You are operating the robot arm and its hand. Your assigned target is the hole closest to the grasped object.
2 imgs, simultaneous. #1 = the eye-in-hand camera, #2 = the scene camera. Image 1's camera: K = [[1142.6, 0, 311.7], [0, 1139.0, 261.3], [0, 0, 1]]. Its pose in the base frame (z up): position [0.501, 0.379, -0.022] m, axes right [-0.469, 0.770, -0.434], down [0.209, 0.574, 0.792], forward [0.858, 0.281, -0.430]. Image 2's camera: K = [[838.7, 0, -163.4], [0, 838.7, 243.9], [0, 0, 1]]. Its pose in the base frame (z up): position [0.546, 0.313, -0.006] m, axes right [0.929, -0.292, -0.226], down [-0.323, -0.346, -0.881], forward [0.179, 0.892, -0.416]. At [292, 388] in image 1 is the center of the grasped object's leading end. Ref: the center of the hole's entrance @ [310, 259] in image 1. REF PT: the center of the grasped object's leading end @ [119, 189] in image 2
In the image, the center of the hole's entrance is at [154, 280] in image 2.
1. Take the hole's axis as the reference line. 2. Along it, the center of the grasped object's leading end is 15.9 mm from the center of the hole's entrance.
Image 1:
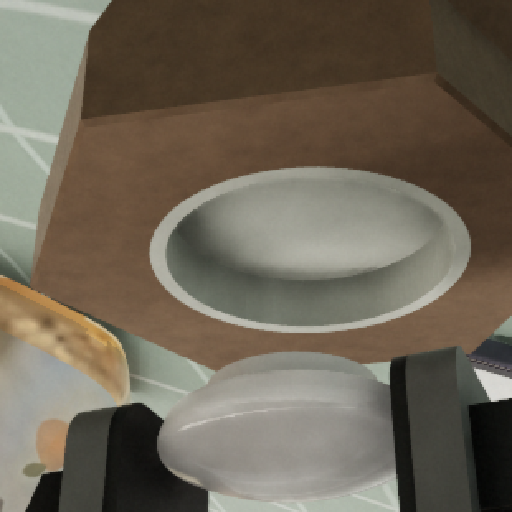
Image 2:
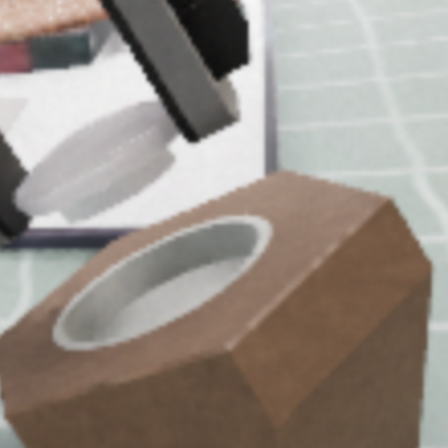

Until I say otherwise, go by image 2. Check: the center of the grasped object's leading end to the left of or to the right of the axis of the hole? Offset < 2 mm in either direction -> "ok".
Right

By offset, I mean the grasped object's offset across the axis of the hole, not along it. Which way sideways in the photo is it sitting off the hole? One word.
right
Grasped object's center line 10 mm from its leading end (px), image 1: [294, 474]
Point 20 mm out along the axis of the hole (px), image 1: [314, 416]
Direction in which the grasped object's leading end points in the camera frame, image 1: [-0.03, -0.86, 0.50]
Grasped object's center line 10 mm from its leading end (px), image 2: [85, 137]
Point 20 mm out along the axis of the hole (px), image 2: [89, 177]
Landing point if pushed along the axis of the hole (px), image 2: [171, 271]
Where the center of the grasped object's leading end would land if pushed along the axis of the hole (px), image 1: [290, 267]

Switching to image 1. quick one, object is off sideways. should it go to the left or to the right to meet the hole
to the right
